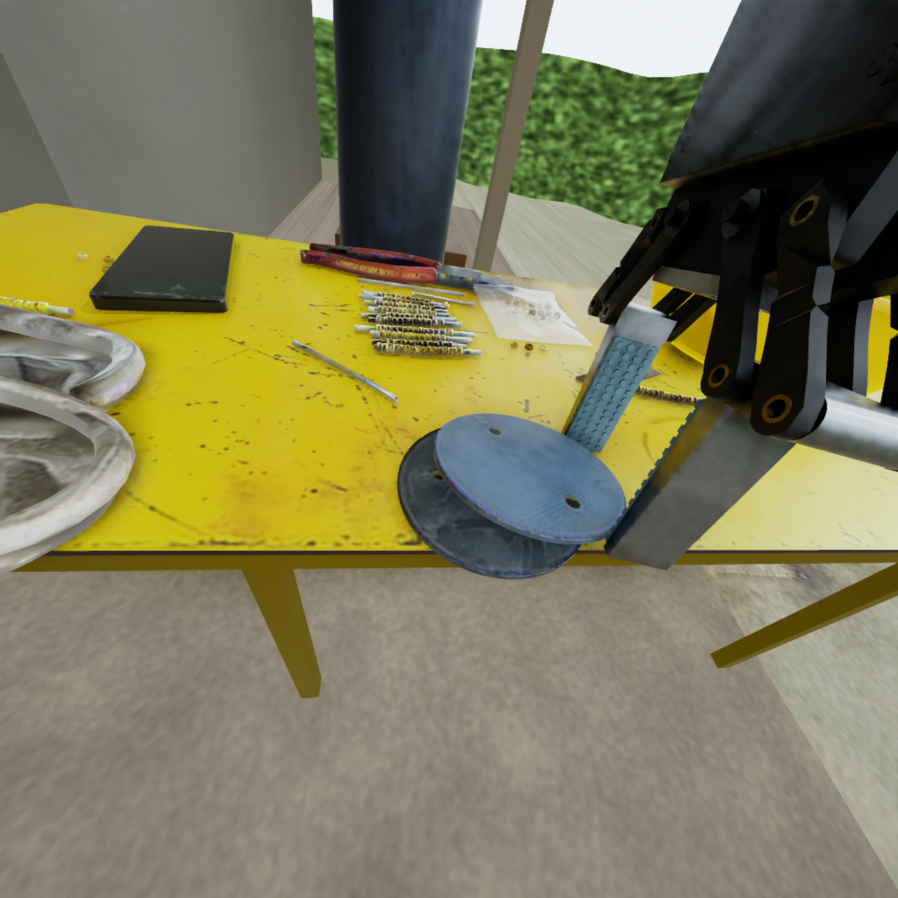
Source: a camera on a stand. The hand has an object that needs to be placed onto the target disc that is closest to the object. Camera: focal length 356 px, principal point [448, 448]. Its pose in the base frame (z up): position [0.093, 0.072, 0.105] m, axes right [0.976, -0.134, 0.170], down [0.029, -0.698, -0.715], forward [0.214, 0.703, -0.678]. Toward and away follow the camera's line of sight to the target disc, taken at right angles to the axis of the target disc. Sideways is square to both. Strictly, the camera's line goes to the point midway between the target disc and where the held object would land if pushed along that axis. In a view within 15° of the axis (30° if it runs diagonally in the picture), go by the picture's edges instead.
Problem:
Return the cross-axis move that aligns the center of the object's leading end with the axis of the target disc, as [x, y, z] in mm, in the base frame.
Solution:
[-14.1, -2.6, 0.0]
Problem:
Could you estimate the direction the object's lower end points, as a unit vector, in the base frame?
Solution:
[-0.09, -0.15, -0.98]
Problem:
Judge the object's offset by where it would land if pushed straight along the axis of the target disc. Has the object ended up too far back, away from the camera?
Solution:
Yes
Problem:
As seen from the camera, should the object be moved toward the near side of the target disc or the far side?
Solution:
near
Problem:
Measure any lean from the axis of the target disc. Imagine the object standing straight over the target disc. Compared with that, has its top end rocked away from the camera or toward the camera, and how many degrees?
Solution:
Away from the camera, 10 degrees.
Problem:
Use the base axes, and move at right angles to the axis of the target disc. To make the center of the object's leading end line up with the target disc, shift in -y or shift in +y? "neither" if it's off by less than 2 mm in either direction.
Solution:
-y
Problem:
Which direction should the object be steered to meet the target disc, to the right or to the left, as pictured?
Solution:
It should be steered to the left.
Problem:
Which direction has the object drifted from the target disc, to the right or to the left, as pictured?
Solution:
It has drifted to the right.
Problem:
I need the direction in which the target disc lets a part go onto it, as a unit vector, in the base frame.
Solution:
[0.00, 0.00, -1.00]
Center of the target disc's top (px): [494, 485]
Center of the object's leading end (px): [527, 467]
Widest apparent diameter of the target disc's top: 199 px
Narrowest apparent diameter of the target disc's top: 144 px
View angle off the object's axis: 59°
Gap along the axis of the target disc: 9.5 mm
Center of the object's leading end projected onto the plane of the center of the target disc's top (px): [521, 480]
